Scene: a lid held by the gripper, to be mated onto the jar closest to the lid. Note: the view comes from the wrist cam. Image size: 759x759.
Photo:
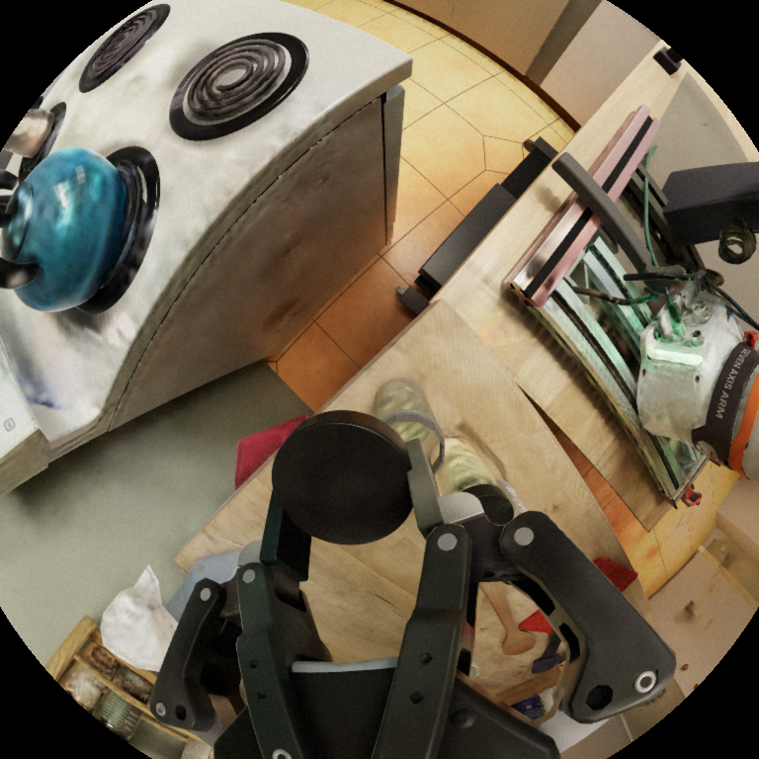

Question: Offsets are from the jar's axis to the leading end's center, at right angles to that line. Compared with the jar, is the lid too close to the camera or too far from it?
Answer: Too close
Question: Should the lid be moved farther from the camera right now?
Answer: Yes
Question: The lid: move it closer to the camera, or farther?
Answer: Farther
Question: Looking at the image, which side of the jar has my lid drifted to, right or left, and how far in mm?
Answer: Left, 26.9 mm
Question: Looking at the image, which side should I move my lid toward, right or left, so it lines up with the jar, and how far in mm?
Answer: Right, 26.9 mm
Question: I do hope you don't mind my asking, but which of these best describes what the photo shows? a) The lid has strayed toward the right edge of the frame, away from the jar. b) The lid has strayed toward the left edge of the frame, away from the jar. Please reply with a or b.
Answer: b
